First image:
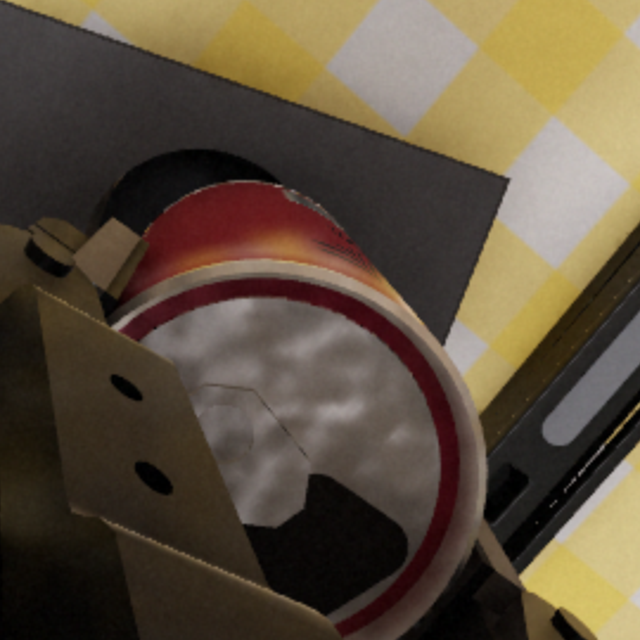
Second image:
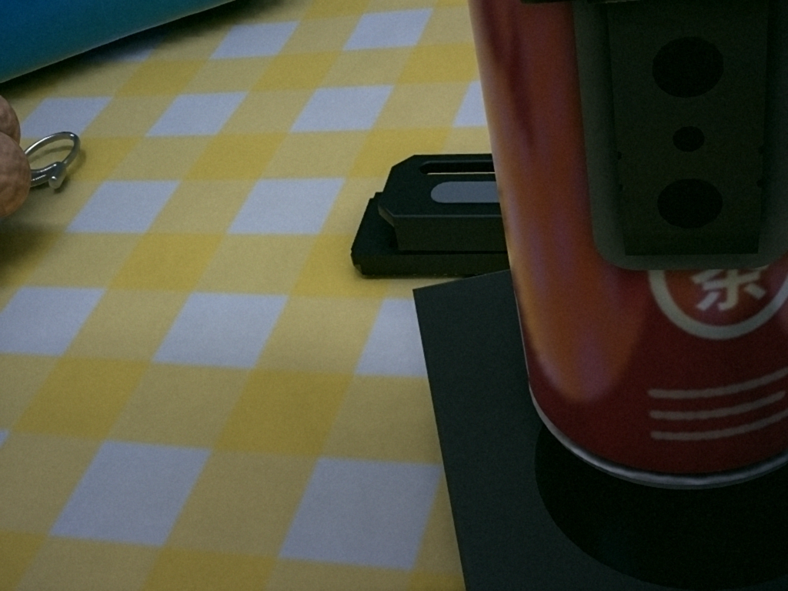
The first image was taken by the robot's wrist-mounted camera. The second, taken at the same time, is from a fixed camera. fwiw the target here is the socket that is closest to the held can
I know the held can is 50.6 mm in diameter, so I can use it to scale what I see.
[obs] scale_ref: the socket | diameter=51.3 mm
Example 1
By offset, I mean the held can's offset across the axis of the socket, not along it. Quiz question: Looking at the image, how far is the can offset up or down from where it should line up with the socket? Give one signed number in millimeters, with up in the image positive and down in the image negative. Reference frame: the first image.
-5.3 mm

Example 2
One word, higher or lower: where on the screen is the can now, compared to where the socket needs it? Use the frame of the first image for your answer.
lower

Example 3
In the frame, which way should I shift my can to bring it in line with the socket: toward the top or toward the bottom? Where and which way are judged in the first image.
top

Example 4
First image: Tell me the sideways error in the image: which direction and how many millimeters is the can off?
Right, 10.0 mm

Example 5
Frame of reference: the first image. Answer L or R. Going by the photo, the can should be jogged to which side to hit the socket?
L

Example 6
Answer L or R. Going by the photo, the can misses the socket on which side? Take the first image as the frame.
R
